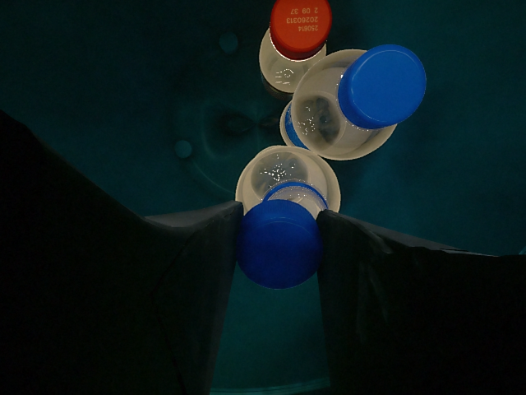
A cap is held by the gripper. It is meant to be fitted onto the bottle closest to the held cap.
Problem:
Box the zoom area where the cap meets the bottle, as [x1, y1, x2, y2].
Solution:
[190, 130, 390, 330]
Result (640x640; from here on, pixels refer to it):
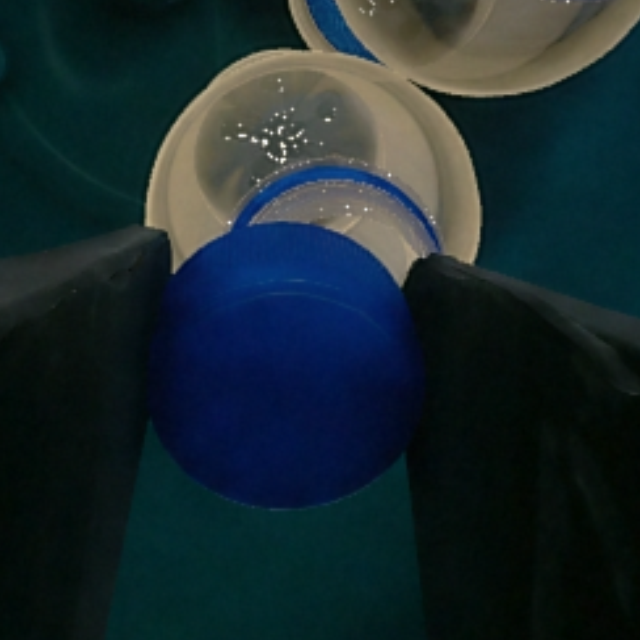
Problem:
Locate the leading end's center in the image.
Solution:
(281, 341)
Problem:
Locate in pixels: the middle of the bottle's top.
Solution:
(342, 303)
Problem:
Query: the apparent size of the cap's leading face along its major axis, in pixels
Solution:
260 px
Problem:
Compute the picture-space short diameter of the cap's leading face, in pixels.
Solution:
230 px
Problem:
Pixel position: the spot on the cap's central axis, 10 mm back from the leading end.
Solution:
(285, 386)
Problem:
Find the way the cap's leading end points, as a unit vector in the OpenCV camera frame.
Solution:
[0.01, -0.36, 0.93]
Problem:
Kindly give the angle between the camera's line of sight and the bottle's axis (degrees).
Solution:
16°
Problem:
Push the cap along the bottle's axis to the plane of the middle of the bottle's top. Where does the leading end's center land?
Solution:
(279, 327)
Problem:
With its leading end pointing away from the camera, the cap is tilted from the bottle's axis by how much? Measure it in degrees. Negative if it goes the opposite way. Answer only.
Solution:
-11
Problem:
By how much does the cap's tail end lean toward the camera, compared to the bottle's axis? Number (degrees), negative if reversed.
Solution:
-11
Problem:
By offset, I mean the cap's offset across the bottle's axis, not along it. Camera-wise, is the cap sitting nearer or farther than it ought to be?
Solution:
farther
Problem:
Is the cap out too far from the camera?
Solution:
Yes
